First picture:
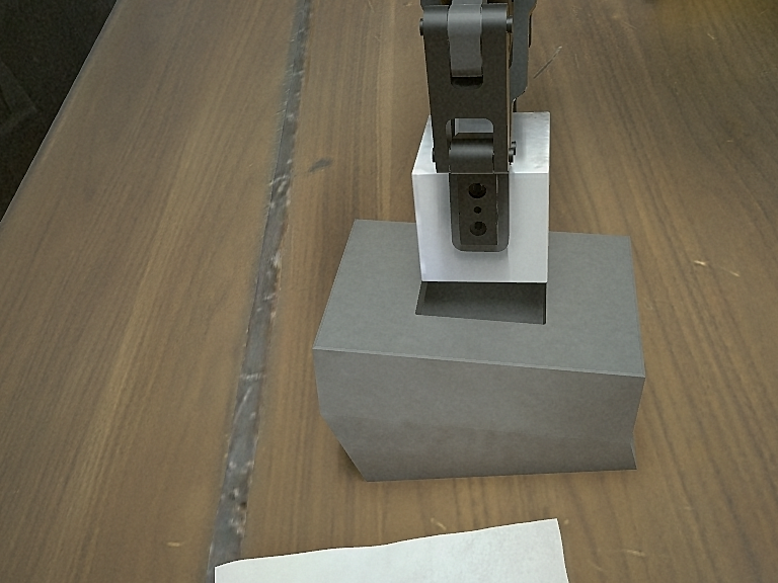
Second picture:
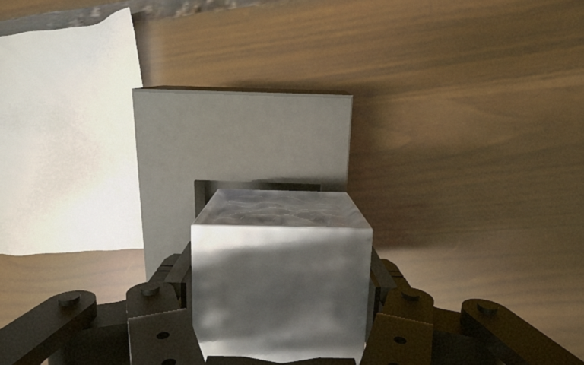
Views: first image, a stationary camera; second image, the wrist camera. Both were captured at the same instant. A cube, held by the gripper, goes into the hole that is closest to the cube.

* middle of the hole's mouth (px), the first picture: [484, 277]
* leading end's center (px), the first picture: [487, 247]
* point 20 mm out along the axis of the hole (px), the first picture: [486, 239]
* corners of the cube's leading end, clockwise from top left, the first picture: [436, 215], [548, 215], [547, 283], [421, 282]
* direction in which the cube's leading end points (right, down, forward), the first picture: [0.10, 0.81, 0.58]
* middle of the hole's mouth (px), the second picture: [257, 239]
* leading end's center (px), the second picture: [281, 248]
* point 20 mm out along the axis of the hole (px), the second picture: [251, 259]
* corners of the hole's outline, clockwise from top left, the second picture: [193, 179], [322, 184], [316, 294], [198, 289]
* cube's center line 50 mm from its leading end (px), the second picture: [280, 306]
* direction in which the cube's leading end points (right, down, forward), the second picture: [-0.02, -0.19, 0.98]
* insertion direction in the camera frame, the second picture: [0.04, -0.27, 0.96]
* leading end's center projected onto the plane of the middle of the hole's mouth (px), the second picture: [282, 241]
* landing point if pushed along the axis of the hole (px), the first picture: [487, 261]
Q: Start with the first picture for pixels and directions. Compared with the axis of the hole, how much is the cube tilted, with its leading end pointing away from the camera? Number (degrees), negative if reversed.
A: -3
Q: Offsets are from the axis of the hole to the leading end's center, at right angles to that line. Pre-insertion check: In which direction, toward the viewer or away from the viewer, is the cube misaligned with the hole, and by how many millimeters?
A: Away from the viewer, 11.0 mm
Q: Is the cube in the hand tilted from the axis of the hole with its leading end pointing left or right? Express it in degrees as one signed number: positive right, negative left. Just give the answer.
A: 4
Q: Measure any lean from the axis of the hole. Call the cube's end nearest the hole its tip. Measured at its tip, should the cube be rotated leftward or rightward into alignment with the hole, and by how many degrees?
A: Leftward, 4°
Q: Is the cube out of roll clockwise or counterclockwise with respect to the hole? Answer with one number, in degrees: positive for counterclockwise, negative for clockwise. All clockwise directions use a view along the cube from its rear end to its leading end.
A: 0
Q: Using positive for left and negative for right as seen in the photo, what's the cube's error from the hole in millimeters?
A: -0.9 mm
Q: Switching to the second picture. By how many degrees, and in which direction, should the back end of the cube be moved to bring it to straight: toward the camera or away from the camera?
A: 5°, away from the camera
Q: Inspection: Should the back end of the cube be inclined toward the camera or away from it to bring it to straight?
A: The back end should be inclined 5° away from the camera.
